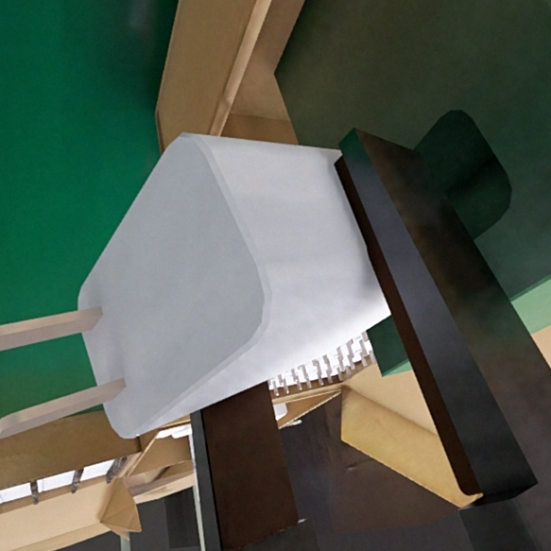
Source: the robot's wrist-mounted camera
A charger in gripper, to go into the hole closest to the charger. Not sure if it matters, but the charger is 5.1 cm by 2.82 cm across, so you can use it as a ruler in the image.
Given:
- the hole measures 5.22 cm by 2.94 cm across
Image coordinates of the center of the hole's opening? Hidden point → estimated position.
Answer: (416, 215)

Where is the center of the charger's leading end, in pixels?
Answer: (353, 263)

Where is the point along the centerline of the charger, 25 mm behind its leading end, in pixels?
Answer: (272, 280)

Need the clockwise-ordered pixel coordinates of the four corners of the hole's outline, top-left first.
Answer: (458, 96), (524, 200), (383, 311), (349, 224)

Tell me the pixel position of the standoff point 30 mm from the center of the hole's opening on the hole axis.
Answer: (314, 215)

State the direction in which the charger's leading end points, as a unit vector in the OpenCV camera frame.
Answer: [0.66, -0.06, 0.75]

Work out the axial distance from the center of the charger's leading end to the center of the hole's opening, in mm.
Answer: 20 mm

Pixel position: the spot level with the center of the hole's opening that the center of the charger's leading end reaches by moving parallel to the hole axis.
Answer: (418, 259)

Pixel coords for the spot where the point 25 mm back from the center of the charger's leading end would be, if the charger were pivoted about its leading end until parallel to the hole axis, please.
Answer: (250, 270)

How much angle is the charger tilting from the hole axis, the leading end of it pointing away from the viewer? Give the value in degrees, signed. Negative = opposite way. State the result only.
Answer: 18

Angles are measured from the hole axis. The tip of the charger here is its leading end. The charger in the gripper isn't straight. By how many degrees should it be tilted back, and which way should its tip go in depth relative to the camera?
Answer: 18°, tip toward the camera

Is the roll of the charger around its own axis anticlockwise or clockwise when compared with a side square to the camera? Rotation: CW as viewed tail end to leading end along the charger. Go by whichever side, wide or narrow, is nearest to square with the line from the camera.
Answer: anticlockwise

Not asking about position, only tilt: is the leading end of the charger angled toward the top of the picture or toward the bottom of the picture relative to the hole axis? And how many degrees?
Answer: up, 4°

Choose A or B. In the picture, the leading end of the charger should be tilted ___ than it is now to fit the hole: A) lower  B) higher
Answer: A

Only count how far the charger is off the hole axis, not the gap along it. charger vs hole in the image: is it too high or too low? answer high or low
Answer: low

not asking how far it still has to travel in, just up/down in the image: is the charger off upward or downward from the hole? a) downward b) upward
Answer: a
